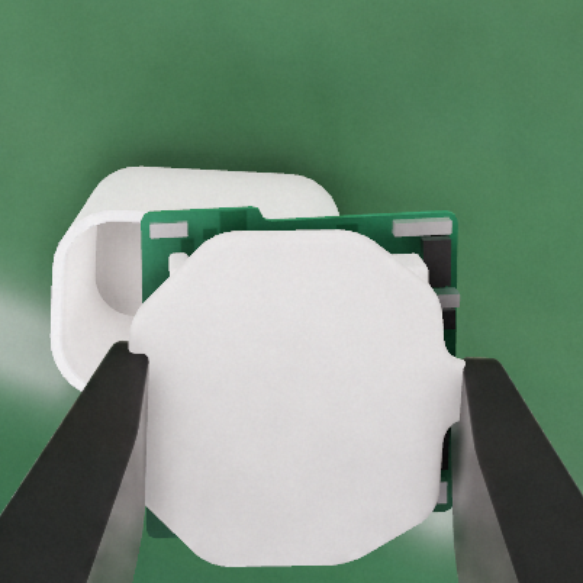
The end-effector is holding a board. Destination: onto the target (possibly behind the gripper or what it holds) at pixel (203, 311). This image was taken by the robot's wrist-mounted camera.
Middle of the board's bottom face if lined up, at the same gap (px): [192, 388]

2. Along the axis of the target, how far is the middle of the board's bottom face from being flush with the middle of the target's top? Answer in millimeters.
Hard to tell from nearly end-on: about 24 to 45 mm. A side view would help.
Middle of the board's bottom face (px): [298, 372]
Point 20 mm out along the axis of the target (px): [197, 351]

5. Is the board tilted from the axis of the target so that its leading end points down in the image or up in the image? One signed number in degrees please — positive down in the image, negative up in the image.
0.4

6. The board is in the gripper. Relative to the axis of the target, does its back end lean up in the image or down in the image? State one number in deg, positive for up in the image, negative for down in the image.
0.4
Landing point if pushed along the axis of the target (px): [291, 298]

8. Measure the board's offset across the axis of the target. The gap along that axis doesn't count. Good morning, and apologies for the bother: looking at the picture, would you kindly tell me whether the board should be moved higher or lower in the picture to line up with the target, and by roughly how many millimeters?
Lower, by 1.9 mm
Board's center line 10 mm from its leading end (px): [302, 399]
